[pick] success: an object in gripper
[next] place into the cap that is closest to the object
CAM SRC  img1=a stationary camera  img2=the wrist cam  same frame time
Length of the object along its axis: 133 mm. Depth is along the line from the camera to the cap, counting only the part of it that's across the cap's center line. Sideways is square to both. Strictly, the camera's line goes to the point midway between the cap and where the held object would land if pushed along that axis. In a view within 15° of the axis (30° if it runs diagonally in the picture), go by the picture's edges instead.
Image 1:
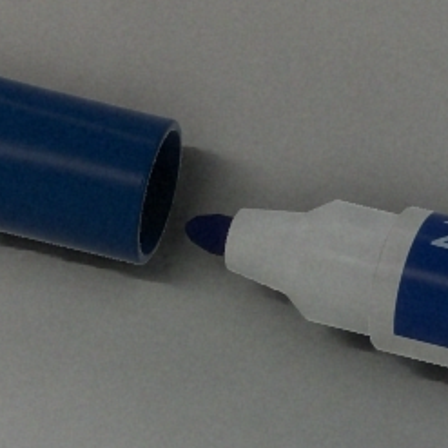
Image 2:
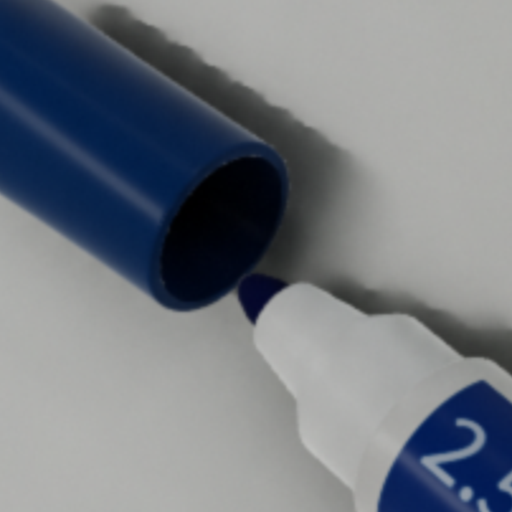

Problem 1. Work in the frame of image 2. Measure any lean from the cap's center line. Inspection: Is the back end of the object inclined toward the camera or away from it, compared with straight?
The back end is inclined 5° toward the camera.
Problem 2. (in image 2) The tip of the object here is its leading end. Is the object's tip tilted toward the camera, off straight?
No.
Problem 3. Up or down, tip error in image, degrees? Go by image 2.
Up 5°
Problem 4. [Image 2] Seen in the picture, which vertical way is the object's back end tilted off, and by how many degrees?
Down, 5°
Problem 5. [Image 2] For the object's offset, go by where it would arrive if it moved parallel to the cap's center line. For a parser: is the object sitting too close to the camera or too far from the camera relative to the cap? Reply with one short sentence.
It is too far from the camera.
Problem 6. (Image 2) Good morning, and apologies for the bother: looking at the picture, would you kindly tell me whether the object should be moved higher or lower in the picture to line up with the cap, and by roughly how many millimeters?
Higher, by 2.5 mm
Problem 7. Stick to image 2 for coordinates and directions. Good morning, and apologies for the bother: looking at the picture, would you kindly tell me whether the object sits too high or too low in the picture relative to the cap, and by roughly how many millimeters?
Too low, by 2.5 mm
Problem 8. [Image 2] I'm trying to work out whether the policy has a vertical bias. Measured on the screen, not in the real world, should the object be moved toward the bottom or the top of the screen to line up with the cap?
Top
